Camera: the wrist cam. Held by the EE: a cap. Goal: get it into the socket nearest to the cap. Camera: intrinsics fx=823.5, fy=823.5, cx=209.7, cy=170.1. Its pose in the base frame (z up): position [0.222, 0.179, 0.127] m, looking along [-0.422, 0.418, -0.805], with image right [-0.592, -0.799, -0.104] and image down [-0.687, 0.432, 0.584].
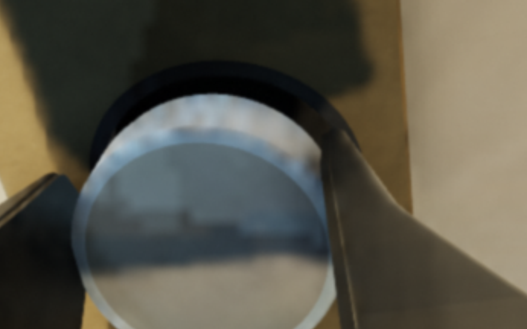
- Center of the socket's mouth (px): x=225, y=182
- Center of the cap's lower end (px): x=217, y=208
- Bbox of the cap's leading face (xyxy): [98, 94, 339, 310]
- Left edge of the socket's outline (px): x=104, y=164
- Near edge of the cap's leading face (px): x=235, y=96
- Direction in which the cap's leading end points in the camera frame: [0.13, -0.42, 0.90]
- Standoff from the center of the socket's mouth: 10.5 mm
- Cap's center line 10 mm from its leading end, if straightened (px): x=210, y=250
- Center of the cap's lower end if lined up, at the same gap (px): x=219, y=222
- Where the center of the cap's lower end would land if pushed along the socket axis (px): x=223, y=169
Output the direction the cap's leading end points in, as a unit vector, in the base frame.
[-0.17, 0.09, -0.98]
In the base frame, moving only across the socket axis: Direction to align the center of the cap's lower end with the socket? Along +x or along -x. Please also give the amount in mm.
2.4 mm -x
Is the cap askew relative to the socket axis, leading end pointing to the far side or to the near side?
Far side
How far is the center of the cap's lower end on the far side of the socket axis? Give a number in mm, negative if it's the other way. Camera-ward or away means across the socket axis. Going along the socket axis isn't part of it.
-2.7
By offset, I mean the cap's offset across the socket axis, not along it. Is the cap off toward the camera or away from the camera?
toward the camera
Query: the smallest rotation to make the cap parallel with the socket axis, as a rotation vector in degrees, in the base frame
[-5, -10, 0]
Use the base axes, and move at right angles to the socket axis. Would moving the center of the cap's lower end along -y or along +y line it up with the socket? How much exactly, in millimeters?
1.3 mm +y
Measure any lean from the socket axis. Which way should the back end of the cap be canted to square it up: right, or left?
It should be canted right.
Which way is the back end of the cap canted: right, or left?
It's canted left.
